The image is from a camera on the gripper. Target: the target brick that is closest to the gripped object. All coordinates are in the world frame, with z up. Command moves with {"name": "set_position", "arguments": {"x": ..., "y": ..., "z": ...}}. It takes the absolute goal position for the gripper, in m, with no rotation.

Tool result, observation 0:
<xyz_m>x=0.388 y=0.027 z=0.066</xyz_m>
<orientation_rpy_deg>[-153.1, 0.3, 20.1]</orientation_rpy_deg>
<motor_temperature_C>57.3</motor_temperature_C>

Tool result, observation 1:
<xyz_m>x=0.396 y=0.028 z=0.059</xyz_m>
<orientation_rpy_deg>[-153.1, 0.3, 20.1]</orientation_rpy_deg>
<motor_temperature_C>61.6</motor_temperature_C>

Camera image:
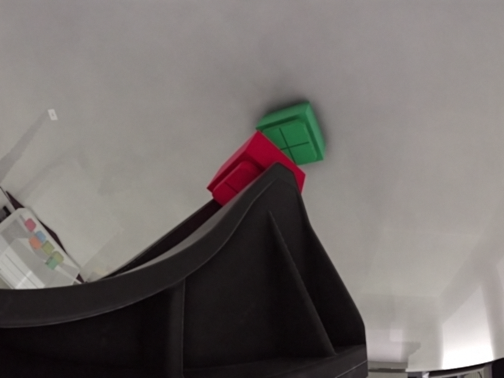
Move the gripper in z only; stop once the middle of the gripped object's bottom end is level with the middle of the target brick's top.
{"name": "set_position", "arguments": {"x": 0.396, "y": 0.028, "z": 0.035}}
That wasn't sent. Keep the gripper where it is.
{"name": "set_position", "arguments": {"x": 0.396, "y": 0.028, "z": 0.059}}
